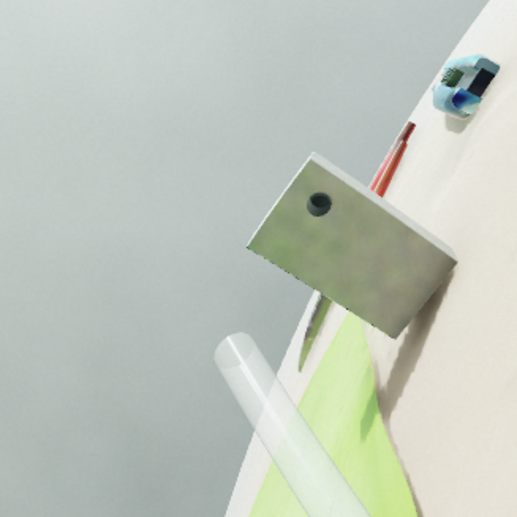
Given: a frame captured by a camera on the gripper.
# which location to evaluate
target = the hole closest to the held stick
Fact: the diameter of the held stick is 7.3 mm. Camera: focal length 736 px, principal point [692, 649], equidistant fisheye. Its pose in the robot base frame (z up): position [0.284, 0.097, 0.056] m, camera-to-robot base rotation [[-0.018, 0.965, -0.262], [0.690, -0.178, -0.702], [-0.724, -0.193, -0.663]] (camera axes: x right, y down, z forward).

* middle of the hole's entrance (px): [319, 204]
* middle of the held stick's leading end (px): [233, 350]
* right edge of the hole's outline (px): [331, 200]
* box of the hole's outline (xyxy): [306, 192, 331, 216]
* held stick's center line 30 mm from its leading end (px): [307, 468]
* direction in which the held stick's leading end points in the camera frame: [-0.65, -0.76, 0.10]
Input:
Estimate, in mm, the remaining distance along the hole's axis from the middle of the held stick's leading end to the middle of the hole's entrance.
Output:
Can't tell exactly when looking along the axis: about 112 to 138 mm. A look from the side would help.
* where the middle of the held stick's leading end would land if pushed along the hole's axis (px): [291, 212]
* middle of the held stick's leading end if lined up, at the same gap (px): [283, 334]
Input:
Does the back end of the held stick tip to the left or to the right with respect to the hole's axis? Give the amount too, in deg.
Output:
right, 21 degrees
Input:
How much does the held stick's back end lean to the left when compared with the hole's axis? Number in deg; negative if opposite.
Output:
-21
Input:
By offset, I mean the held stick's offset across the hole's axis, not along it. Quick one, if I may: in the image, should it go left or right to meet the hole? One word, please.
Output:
right
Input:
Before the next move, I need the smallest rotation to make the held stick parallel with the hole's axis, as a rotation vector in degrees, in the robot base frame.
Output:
[19, -27, 7]
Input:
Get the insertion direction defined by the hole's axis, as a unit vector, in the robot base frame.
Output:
[-0.82, -0.58, 0.00]
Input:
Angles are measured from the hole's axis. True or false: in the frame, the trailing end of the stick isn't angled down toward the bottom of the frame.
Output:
False
